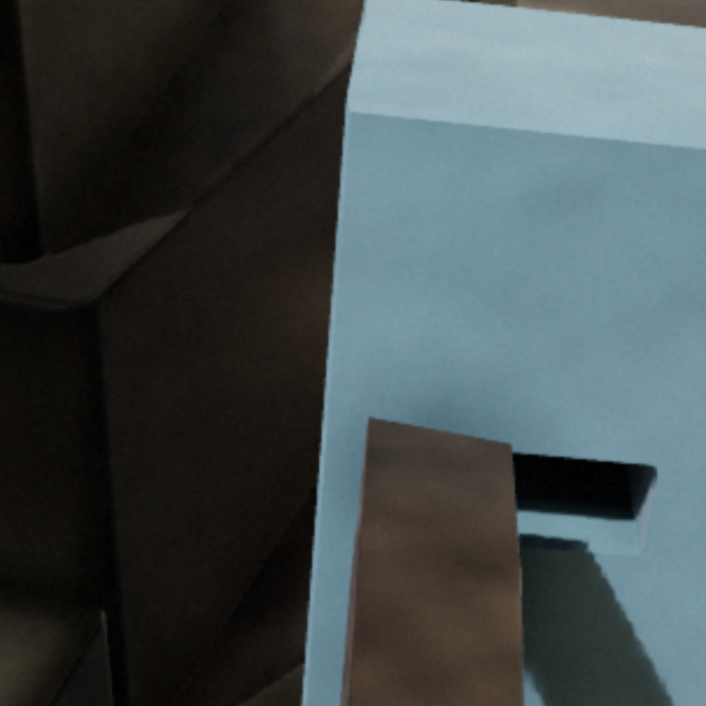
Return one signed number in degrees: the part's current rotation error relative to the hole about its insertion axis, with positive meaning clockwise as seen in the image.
6

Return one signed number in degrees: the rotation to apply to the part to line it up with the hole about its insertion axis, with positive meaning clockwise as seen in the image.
-6

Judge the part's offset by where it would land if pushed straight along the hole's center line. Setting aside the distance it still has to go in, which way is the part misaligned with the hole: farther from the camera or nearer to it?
Nearer

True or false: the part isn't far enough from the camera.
True

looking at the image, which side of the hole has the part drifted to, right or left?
left

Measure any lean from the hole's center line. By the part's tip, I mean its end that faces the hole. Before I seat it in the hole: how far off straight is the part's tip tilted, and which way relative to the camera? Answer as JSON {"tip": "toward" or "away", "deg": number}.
{"tip": "toward", "deg": 5}
